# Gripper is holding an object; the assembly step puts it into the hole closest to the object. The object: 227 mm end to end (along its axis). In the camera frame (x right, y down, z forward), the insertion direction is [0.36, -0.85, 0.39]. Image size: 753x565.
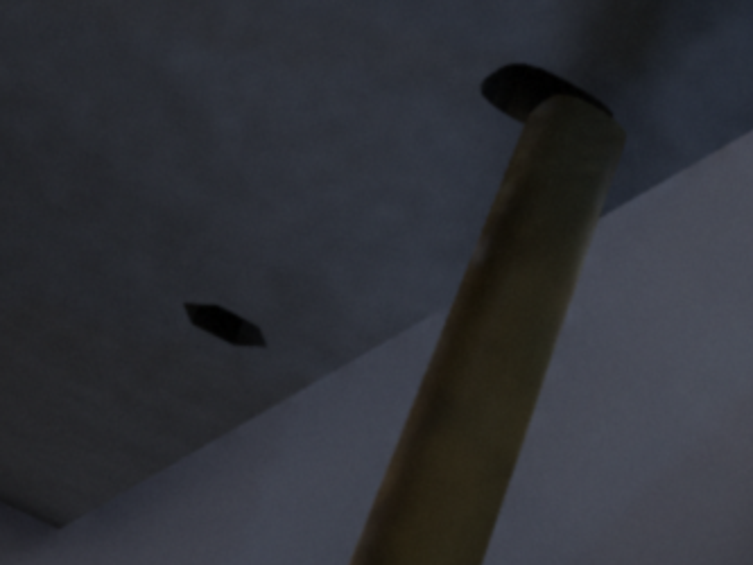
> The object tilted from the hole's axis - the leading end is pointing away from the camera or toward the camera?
away
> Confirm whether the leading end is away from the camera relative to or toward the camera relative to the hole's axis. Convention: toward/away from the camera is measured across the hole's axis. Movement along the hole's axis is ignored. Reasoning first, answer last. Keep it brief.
Leading end at [575, 130], hole at [546, 104]
Gap along the axis ≈ 1.8 mm
Pushed straight in, it lands at [589, 94]
Its miss has a component of 24.7 px toward the camera
Scale that way ≈ 10.23 px/mm
Offset = 24.7 / 10.23 = 2.4 mm
Final answer: toward
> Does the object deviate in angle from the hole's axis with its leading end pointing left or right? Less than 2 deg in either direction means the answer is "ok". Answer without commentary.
ok
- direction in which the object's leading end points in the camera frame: [0.31, -0.76, 0.58]
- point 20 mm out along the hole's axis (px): [383, 507]
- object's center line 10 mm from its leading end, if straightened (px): [495, 330]
